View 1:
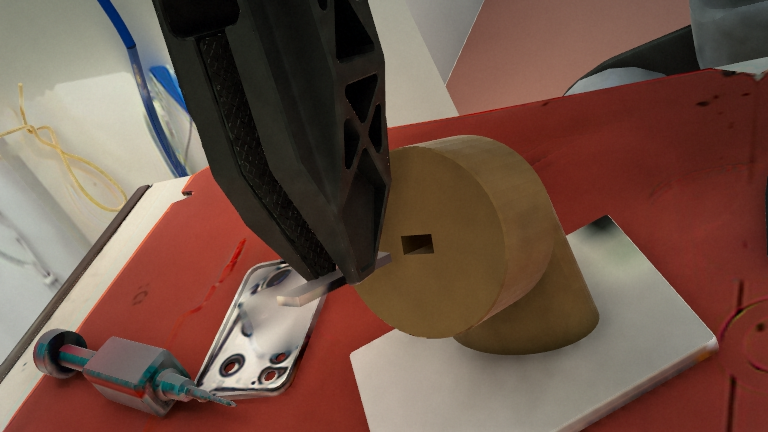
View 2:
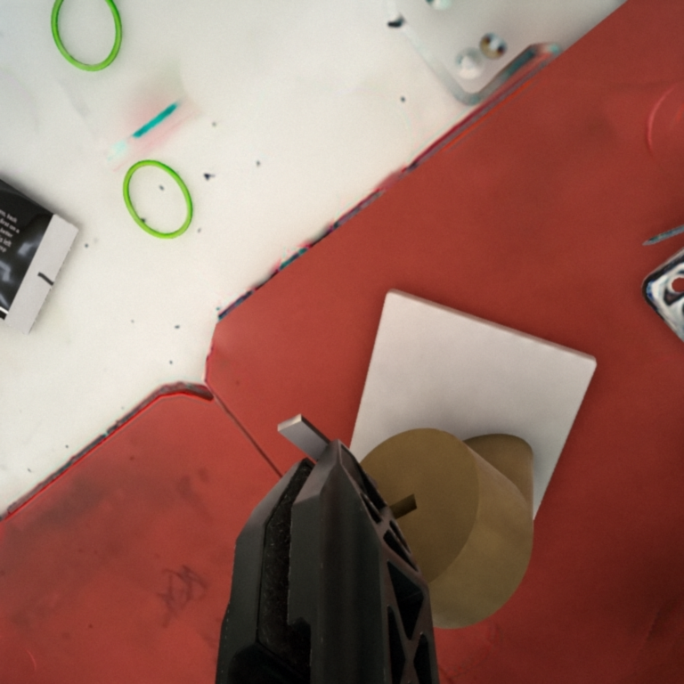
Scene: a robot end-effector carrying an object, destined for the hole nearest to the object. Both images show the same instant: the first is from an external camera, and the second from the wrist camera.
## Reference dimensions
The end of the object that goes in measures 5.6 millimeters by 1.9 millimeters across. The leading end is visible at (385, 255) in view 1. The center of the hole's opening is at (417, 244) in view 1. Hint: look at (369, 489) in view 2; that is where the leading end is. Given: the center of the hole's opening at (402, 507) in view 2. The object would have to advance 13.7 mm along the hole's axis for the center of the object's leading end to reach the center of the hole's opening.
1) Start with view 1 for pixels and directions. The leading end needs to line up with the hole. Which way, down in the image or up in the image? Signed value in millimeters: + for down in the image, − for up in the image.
0
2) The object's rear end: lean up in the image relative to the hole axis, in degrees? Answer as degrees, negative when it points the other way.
-2
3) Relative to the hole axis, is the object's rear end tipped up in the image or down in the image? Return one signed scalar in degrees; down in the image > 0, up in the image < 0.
2
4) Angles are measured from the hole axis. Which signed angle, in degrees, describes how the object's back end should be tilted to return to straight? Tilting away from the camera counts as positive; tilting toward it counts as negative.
-5°
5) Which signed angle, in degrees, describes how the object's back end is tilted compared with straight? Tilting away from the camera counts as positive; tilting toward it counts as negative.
+5°
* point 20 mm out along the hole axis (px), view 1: (367, 264)
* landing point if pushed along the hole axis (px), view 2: (401, 510)
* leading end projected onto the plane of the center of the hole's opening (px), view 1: (417, 242)
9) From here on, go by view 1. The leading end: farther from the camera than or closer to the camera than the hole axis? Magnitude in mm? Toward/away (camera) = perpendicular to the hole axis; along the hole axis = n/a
0 mm
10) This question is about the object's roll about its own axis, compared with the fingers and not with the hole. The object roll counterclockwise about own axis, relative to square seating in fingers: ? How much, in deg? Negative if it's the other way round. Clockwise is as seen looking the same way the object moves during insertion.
-2
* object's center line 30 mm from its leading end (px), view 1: (289, 299)
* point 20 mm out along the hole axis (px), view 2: (353, 476)
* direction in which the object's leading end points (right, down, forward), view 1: [0.59, -0.24, 0.77]
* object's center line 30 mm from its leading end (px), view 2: (293, 424)
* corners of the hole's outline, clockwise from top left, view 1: (400, 236), (431, 233), (434, 253), (403, 255)
